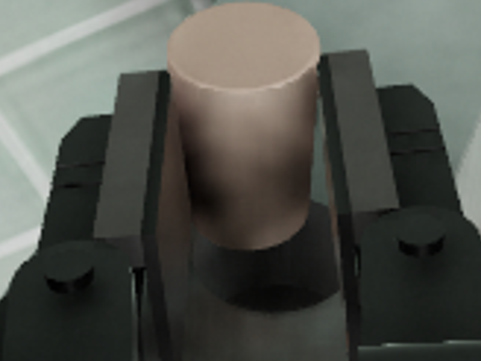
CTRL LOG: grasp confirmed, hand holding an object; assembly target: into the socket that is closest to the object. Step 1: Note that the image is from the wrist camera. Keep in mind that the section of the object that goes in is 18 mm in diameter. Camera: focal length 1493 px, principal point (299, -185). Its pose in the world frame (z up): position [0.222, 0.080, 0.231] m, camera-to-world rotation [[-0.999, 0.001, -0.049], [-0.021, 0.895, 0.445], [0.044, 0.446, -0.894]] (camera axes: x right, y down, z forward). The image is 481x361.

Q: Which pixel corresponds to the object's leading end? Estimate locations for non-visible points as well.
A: (249, 209)

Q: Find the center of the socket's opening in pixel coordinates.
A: (275, 250)

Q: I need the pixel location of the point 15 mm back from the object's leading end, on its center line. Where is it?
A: (246, 119)

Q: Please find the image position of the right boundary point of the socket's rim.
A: (358, 247)

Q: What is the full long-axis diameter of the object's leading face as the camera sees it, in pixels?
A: 121

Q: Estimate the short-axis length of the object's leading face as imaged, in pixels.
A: 84

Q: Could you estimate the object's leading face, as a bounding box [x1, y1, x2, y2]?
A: [188, 169, 309, 253]

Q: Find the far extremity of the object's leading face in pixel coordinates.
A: (248, 168)

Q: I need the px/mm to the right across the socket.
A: 7.8

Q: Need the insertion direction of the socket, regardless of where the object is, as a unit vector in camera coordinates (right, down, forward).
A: [0.01, 0.89, 0.45]

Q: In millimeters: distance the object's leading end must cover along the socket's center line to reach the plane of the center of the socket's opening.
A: 1 mm

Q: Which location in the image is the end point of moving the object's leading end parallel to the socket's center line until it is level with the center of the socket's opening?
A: (249, 214)

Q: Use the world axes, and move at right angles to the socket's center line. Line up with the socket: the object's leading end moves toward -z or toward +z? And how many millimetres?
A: 7 mm +z

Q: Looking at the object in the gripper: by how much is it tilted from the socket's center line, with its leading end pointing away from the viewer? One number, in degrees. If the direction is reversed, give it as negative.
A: 1

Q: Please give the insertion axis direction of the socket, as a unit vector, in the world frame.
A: [-0.03, 1.00, 0.00]

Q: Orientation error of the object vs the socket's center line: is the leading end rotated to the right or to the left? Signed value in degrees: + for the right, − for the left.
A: 0

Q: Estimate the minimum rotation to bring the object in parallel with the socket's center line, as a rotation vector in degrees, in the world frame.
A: [1, 0, 0]

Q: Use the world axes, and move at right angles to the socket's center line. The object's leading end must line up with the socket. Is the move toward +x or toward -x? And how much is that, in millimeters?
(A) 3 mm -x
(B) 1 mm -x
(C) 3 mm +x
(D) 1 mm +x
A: A

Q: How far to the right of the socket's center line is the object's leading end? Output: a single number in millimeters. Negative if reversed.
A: -3

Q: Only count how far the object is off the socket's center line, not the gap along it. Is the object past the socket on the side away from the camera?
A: Yes
